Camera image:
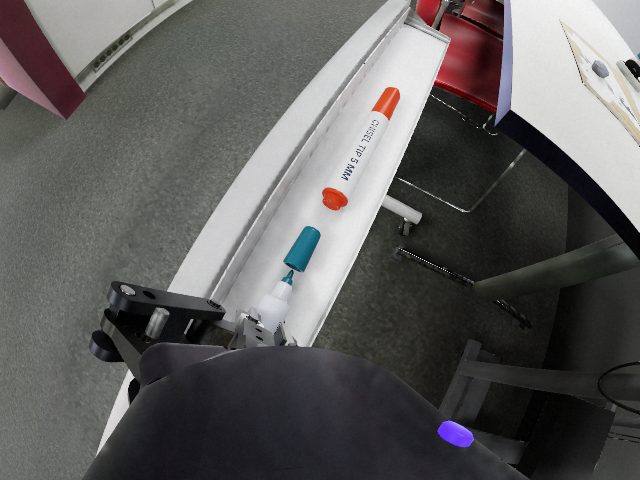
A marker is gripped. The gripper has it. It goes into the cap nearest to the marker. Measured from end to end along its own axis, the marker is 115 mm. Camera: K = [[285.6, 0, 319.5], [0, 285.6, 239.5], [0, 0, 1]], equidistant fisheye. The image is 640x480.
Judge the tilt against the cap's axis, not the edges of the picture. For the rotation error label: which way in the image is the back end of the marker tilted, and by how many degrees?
Right, 2°
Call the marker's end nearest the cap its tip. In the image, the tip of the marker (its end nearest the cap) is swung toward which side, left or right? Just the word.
left
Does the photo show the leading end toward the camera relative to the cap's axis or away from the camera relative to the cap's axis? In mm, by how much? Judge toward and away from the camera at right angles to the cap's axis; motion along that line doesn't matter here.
Hard to tell from this view: probably between 15.0 mm toward and 3.0 mm away. I'd look again from closer, or from another side.
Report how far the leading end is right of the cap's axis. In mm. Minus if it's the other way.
0.7
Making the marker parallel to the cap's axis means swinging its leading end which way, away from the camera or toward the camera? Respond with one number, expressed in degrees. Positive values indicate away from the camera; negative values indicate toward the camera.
-14
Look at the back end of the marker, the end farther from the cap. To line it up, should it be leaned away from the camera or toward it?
Away
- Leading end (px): (293,269)
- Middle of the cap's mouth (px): (293,267)
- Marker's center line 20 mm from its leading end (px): (280,295)
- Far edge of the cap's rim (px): (292,268)
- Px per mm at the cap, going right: 1.5
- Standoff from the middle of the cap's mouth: 1.2 mm
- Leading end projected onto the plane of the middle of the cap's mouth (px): (293,267)
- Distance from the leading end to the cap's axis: 0.7 mm
